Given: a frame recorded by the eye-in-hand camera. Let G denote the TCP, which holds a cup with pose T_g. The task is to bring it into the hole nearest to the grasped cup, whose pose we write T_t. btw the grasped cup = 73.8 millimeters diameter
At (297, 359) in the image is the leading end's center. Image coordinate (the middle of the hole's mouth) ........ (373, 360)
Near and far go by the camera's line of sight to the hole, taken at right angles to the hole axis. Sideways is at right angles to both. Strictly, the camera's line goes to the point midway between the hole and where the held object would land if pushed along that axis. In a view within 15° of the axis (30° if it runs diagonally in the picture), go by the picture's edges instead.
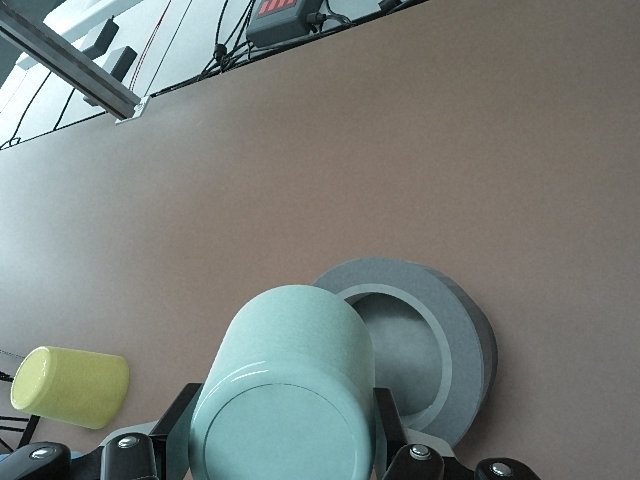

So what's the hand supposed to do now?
Swing the cup's back end 20° toward the top of the picture and 20° away from the viewer, pivoting on its leading end. Move the cup 13.8 mm toward the bottom of the picture and 18.9 mm toward the viewer. Then slide it straight in.
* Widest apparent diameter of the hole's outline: 142 px
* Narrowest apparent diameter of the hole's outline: 126 px
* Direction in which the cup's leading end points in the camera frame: [0.02, -0.09, 1.00]
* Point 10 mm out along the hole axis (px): (367, 363)
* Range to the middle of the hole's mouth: 24.9 cm
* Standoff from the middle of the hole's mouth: 44.0 mm
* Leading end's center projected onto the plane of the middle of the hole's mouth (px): (335, 347)
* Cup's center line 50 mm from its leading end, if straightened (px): (233, 380)
